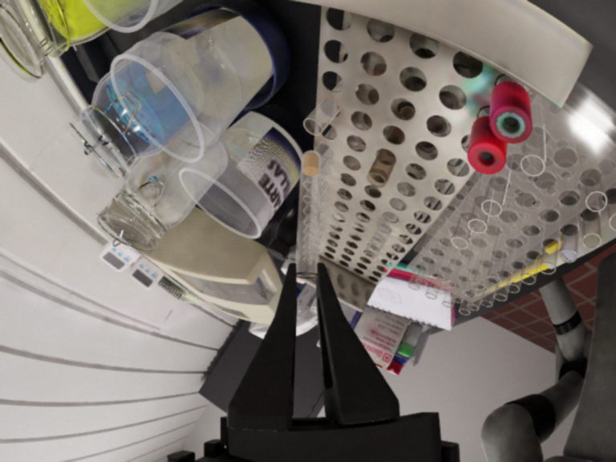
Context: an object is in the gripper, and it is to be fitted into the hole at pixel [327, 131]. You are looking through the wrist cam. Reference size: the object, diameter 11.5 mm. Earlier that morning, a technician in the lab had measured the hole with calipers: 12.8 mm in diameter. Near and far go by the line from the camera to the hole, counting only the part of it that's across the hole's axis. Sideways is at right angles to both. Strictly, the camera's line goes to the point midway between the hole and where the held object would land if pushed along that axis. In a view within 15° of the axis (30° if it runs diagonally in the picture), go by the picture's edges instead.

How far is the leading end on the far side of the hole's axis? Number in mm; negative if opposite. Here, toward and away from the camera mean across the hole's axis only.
7

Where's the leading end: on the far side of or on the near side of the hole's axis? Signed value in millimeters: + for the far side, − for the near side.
7
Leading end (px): (311, 152)
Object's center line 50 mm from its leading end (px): (308, 229)
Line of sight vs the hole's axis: 48.2°
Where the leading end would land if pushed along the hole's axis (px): (323, 137)
